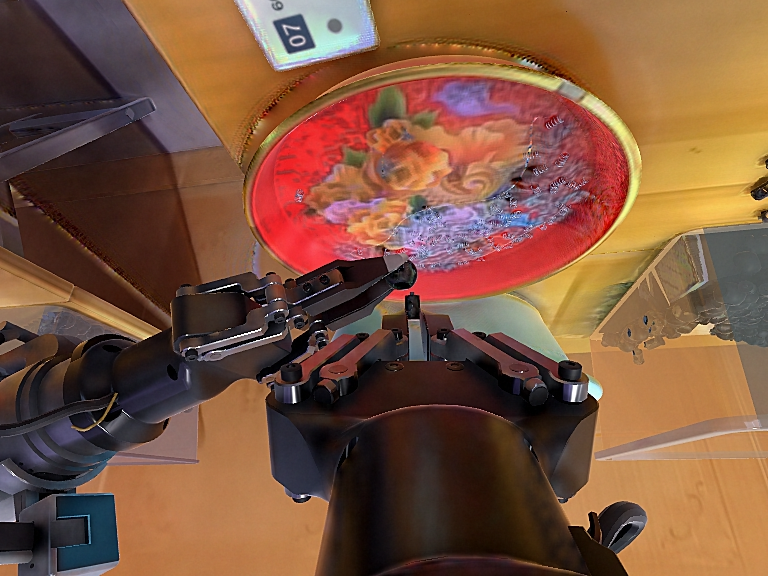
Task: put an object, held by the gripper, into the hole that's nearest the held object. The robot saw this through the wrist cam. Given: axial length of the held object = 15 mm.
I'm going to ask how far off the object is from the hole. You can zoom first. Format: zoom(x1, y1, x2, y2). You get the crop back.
zoom(360, 260, 460, 360)
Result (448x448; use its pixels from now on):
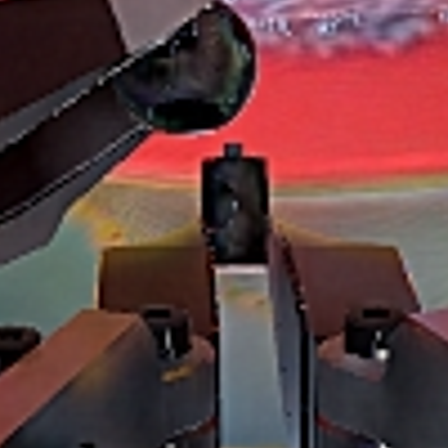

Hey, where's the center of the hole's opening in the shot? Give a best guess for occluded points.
[186, 114]

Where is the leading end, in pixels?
[233, 143]

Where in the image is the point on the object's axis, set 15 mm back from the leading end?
[236, 266]

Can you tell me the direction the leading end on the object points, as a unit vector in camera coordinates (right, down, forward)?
[-0.01, -0.99, 0.16]

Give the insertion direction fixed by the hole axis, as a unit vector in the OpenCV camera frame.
[0.00, -0.90, 0.43]

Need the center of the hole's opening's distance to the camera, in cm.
23.3 cm

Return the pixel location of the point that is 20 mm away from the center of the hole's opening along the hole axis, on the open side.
[189, 268]

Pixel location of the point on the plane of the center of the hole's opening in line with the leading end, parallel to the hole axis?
[232, 121]

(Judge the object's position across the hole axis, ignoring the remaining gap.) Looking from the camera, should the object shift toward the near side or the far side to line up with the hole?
Near side

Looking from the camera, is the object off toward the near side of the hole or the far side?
Far side

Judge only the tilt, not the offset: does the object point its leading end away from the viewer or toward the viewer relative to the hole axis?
toward

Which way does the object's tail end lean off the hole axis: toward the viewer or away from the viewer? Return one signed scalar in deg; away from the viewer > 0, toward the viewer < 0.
16
